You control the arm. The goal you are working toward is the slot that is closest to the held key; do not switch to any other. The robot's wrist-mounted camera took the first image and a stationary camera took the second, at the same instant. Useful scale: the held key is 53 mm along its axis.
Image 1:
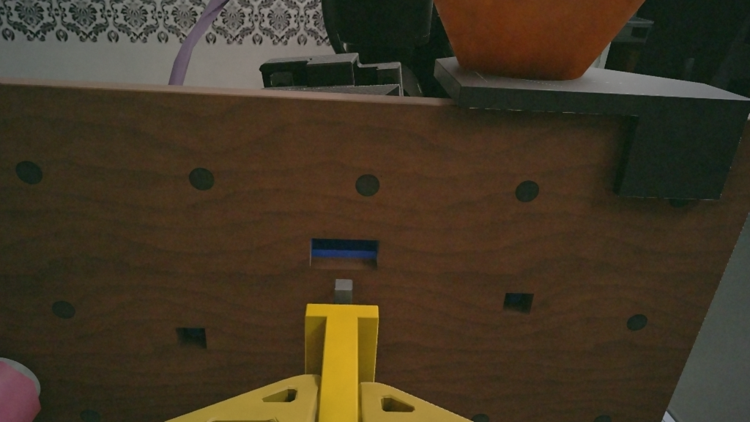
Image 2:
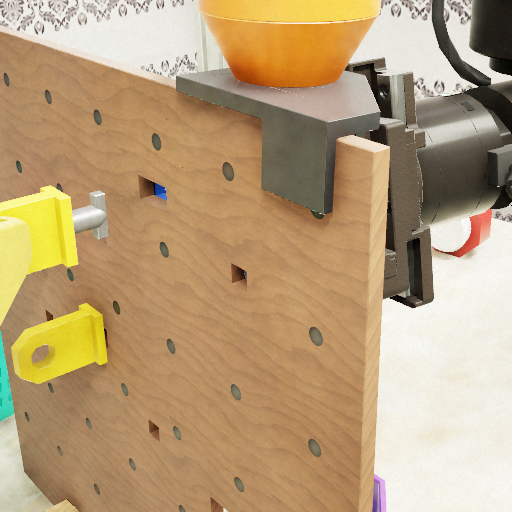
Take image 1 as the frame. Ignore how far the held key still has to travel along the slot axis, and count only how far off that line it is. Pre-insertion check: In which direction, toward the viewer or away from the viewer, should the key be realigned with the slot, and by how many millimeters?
Toward the viewer, 2.4 mm

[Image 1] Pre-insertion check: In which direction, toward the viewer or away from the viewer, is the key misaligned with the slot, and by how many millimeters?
Away from the viewer, 2.4 mm

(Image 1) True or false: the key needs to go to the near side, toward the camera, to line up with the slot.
True
